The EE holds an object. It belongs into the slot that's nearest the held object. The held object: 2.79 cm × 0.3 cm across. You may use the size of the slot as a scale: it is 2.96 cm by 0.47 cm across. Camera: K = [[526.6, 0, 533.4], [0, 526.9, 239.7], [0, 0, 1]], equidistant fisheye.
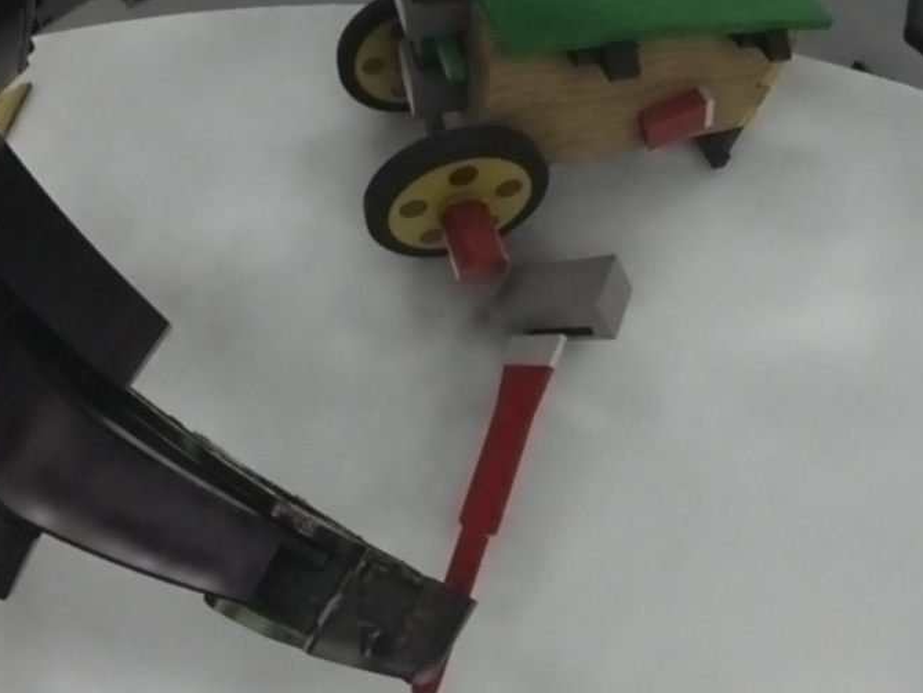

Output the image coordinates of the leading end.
(537, 336)
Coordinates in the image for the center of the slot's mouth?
(558, 332)
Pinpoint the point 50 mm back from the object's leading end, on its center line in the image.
(496, 466)
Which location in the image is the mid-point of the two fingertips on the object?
(446, 618)
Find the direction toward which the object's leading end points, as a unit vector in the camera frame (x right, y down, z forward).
[0.28, -0.84, 0.46]
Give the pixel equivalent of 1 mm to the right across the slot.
2.6
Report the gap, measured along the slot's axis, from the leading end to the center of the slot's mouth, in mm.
7.4 mm
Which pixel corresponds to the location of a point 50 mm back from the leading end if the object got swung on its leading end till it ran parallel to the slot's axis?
(482, 453)
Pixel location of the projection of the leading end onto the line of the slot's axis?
(551, 347)
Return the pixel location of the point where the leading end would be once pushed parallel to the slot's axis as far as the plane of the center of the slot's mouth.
(544, 321)
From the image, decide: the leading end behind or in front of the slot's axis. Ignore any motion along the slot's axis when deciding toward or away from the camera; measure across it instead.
in front
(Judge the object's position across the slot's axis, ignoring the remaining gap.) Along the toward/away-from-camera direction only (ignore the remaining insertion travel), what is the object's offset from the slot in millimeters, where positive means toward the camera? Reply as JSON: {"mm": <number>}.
{"mm": 2.7}
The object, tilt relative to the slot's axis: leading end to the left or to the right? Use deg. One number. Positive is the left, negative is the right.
6.9
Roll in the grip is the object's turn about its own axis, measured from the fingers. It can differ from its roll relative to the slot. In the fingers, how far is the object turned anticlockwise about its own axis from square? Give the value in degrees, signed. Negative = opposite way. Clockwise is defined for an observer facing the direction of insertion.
8.4
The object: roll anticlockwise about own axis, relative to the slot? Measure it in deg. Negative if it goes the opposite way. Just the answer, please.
10.4
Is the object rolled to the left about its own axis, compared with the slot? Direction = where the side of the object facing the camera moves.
yes
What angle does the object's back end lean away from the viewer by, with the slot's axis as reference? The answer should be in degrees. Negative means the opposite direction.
15.8
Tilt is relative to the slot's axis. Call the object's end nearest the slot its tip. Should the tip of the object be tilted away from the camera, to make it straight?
Yes
